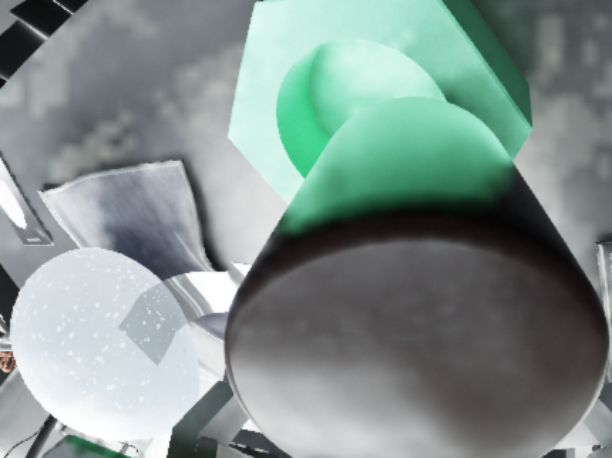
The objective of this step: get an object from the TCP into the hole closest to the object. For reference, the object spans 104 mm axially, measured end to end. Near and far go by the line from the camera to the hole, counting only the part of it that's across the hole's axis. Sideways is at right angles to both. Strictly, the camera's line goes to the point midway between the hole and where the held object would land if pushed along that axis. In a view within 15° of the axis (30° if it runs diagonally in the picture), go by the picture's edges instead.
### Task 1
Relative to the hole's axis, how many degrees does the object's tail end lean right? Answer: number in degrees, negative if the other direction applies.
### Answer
5
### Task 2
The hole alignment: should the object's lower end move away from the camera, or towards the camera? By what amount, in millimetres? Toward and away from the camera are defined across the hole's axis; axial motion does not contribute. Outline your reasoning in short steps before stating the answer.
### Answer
Leading end at (415, 199), hole at (361, 134)
Gap along the axis ≈ 20.8 mm
Pushed straight in, it lands at (424, 171)
Its miss has a component of 6.1 px away from the camera
Scale that way ≈ 1.88 px/mm
Offset = 6.1 / 1.88 = 3.2 mm
Answer: Towards, 3.2 mm
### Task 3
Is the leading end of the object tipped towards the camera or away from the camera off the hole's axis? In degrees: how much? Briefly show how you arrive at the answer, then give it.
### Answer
Leading end at (415, 199)
50 mm back along its center line: (415, 265)
If it were straight, that would be at (383, 291)
The difference has a component of 31.2 px towards the camera
At about 2.13 px/mm, that's 31.2 / 2.13 = 14.6 mm
Its tail end leans asin(14.6 / 50) = 17° that way, so its leading end points away from the camera
Answer: Away, 17°
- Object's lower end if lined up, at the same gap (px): (345, 159)
